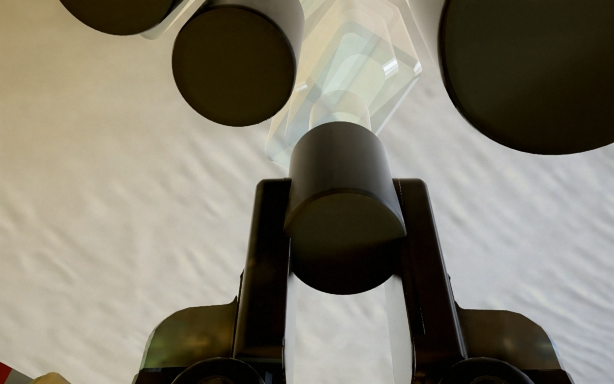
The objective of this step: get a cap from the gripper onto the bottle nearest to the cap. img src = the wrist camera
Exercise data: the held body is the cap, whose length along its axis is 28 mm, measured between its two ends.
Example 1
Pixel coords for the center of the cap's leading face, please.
(338,167)
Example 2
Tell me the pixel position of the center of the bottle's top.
(339,142)
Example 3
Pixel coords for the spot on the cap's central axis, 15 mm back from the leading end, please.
(341,206)
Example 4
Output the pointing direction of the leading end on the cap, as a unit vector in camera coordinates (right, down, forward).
[0.02, -0.48, 0.88]
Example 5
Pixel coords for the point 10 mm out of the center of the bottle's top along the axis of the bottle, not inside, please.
(340,167)
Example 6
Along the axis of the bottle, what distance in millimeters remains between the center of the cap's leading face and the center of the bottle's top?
1.4 mm
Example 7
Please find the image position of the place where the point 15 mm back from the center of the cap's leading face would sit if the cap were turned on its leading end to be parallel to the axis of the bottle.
(339,209)
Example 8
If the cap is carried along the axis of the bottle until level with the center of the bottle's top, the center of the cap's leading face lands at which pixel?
(338,164)
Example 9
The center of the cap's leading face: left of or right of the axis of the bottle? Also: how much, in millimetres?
0.3 mm left
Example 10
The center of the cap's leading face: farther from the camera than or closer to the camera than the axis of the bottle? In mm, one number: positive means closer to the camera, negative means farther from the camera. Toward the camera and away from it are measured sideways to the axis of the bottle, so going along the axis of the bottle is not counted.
-4.8
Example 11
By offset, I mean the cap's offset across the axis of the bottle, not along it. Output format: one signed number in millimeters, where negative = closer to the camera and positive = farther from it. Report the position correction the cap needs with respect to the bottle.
-4.8
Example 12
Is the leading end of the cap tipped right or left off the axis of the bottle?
Left
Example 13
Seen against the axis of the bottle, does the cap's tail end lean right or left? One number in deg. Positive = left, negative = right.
-1.6
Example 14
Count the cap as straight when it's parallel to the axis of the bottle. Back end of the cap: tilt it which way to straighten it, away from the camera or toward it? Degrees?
Away from the camera, 2.5°
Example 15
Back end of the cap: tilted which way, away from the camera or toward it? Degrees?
Toward the camera, 2.5°
